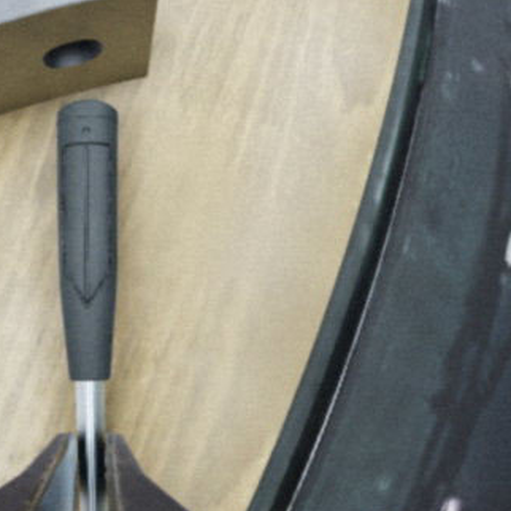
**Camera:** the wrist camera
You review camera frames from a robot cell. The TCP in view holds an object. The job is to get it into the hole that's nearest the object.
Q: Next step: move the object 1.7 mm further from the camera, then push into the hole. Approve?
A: No. That move goes the wrong way. Tilt the object's tail end 15° to the right and 2° further from the camera, pivoting on its leading end. Shift the object 1.7 mm nearer to the camera. Then slide it straight in.
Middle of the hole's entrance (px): (72, 54)
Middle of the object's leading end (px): (87, 108)
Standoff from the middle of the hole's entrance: 19.8 mm
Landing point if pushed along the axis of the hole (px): (72, 57)
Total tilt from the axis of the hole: 15°
